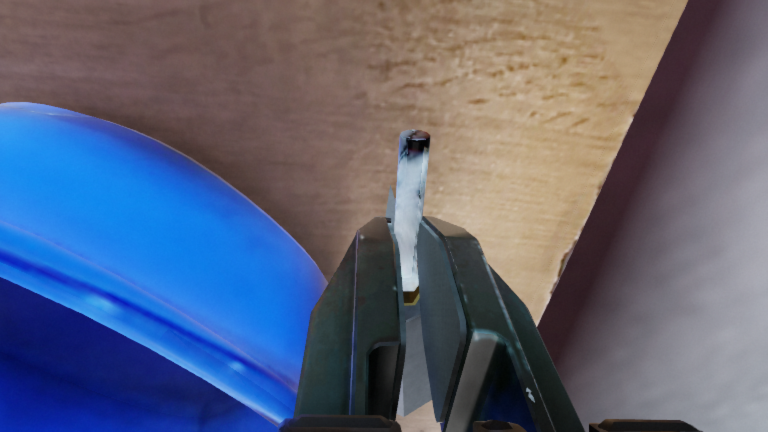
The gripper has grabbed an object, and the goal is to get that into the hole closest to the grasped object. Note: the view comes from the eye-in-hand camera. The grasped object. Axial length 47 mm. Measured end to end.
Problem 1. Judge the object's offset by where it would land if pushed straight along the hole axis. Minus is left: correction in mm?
-1.6 mm

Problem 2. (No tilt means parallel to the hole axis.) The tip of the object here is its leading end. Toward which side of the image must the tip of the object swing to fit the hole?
Right
